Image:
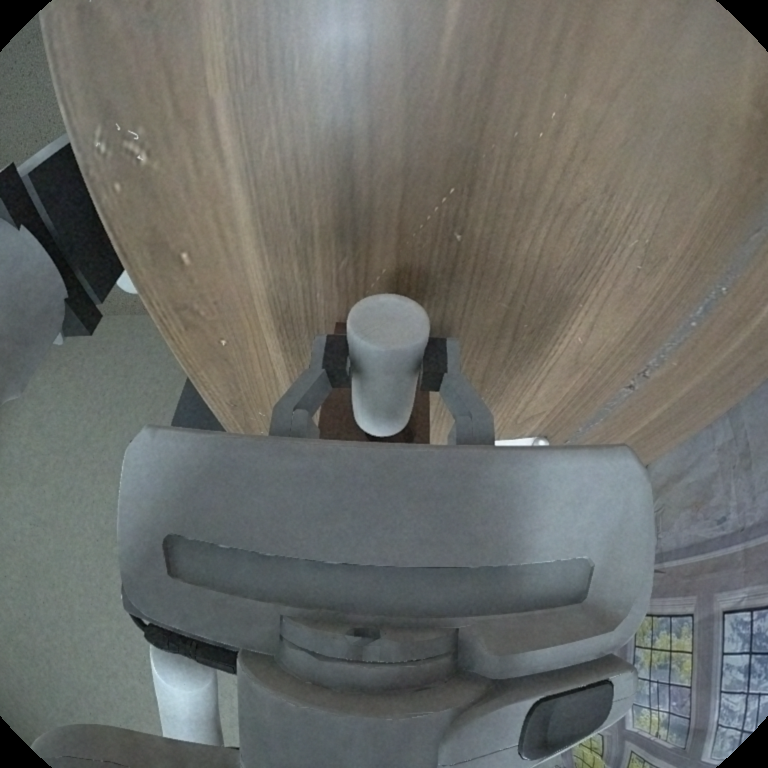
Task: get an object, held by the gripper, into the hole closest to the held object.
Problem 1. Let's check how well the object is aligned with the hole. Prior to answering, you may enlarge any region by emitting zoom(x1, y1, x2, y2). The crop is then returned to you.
zoom(300, 300, 510, 510)
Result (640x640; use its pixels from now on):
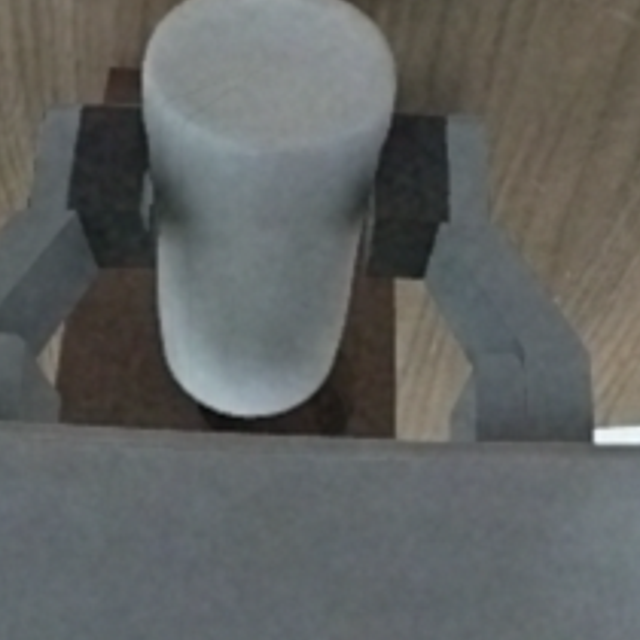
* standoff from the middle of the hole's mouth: 16.6 mm
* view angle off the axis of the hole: 26 deg
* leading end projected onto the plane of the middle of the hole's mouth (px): x=246, y=384
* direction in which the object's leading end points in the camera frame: [-0.04, 0.52, 0.86]
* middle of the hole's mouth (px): x=276, y=387
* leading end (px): x=249, y=345

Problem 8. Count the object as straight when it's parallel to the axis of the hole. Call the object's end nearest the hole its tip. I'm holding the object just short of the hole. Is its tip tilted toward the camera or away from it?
Away from the camera.

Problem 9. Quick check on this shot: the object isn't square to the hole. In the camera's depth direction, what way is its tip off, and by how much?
Away from the camera, 2°
